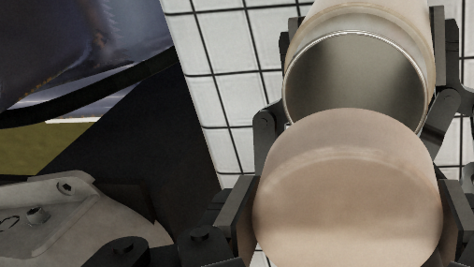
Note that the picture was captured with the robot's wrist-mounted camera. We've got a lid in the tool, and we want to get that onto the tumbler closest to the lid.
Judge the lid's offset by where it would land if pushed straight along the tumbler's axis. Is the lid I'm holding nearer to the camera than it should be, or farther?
It's farther than it should be.

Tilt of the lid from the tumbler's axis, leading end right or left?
left

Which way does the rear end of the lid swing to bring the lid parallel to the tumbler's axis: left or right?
left

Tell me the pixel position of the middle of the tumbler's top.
(354, 102)

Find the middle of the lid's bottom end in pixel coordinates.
(348, 182)

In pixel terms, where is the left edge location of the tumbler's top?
(280, 88)

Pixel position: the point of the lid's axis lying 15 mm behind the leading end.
(348, 208)

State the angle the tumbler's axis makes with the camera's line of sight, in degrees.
27

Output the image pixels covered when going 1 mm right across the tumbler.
2.6

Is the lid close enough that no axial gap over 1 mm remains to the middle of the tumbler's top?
no

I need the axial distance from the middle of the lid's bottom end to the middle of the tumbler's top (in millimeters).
19

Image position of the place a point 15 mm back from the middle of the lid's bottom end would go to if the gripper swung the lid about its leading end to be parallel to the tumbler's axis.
(344, 207)
